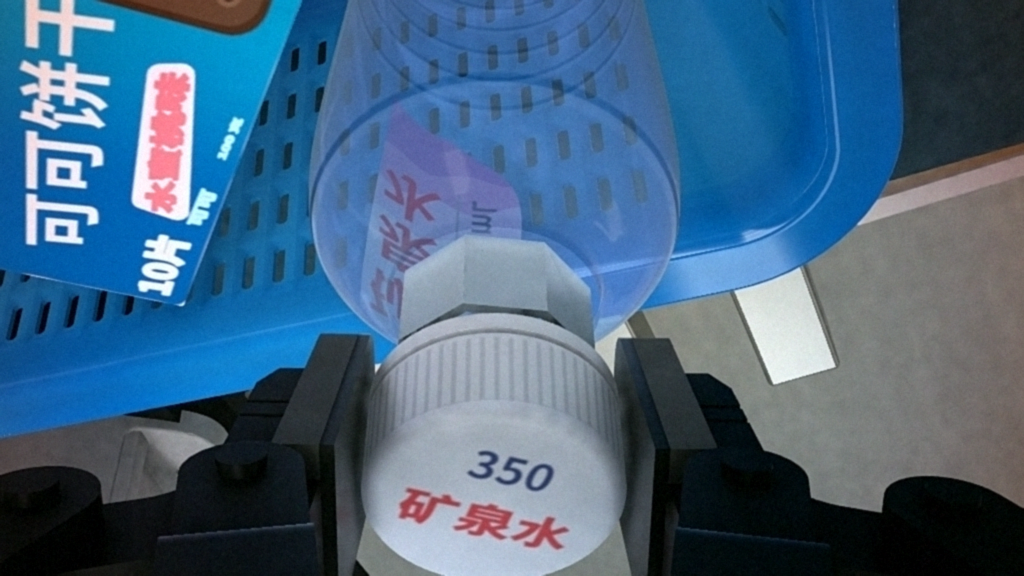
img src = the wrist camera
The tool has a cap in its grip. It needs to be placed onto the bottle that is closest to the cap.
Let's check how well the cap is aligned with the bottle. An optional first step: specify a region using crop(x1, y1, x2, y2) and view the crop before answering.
crop(310, 166, 720, 576)
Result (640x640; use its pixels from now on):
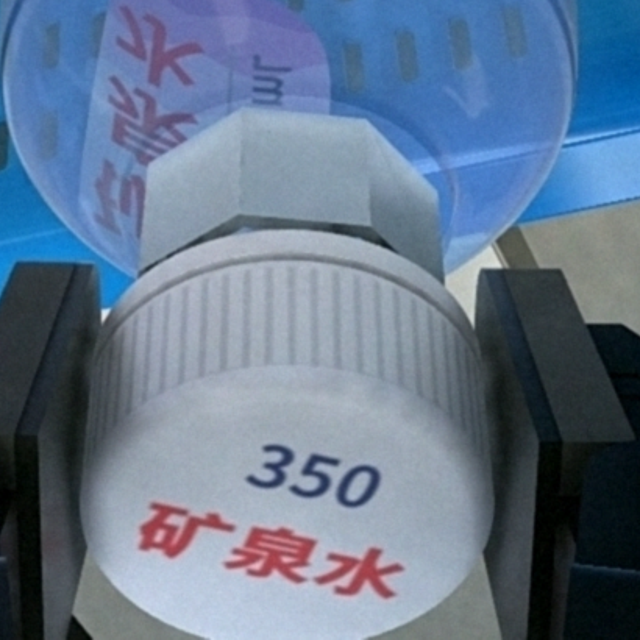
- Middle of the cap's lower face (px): (287, 374)
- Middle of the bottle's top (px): (286, 328)
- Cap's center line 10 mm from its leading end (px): (287, 462)
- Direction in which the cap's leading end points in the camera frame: [-0.01, -0.63, 0.77]
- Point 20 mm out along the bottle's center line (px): (285, 521)
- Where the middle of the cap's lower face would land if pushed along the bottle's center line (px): (287, 355)
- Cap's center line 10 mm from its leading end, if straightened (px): (286, 467)
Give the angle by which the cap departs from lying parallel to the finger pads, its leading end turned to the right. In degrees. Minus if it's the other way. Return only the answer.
0
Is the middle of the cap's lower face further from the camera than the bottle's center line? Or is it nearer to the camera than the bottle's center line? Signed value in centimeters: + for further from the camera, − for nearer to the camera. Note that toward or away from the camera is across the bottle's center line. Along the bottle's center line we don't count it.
0.33
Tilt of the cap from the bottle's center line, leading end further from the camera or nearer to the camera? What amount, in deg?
3° further
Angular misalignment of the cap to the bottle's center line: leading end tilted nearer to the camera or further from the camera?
Further
